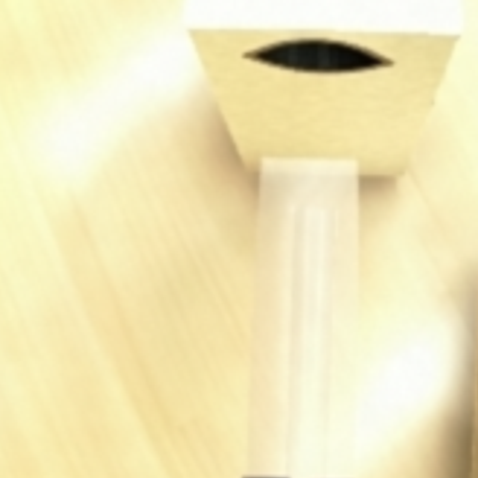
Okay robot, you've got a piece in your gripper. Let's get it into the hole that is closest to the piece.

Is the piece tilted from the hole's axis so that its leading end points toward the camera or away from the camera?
toward
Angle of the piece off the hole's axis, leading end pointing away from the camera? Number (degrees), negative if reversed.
-14.2
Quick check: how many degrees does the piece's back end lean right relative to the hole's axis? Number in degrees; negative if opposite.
+1.1
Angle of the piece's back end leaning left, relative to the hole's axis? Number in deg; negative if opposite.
-1.1
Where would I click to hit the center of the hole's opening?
(318, 57)
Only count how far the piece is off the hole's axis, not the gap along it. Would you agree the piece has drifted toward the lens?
No
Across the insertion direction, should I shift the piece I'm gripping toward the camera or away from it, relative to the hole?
I should shift it toward the camera.
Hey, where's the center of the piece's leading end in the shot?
(309, 158)
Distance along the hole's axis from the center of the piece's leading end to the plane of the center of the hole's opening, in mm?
13 mm
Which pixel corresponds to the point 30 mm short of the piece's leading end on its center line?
(304, 366)
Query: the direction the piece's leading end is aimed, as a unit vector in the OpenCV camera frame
[0.02, -1.00, 0.01]
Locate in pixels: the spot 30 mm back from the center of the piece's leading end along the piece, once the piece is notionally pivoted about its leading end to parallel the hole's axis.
(299, 374)
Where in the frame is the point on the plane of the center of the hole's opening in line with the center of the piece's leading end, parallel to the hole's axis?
(312, 72)
